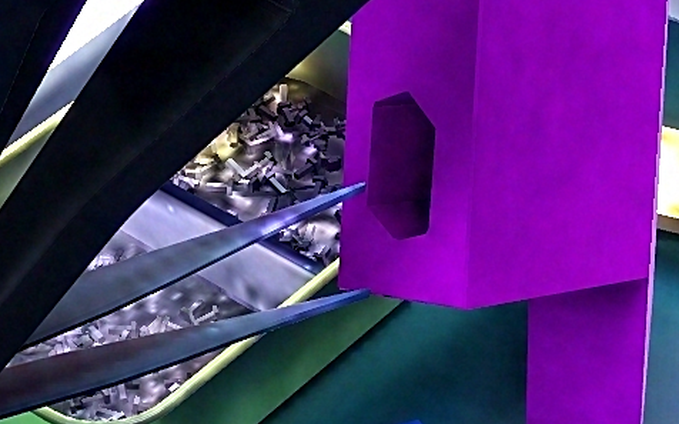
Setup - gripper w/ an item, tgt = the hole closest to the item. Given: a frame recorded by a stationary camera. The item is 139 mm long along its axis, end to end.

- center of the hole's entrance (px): (401, 165)
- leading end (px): (366, 239)
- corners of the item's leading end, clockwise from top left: (360, 184), (366, 184), (373, 294), (367, 293)
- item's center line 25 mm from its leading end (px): (234, 283)
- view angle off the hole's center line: 36 degrees
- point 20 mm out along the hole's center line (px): (302, 176)
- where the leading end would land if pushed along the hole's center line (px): (377, 238)
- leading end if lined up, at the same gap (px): (390, 166)
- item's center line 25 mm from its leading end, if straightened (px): (240, 256)
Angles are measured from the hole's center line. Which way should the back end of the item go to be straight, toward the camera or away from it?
Toward the camera, by 3°.
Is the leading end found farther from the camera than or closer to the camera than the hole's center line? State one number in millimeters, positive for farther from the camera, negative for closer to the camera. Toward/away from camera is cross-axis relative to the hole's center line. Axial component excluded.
5.0
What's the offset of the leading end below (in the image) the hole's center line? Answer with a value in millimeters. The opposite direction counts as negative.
8.5
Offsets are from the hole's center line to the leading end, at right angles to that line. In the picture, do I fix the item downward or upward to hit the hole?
Fix it upward in the picture.
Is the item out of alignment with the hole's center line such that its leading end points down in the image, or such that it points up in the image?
up
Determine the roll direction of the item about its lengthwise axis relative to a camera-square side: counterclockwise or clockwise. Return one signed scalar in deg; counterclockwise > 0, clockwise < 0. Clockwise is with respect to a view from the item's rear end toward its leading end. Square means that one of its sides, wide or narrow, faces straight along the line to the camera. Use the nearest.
-19
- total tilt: 8 degrees
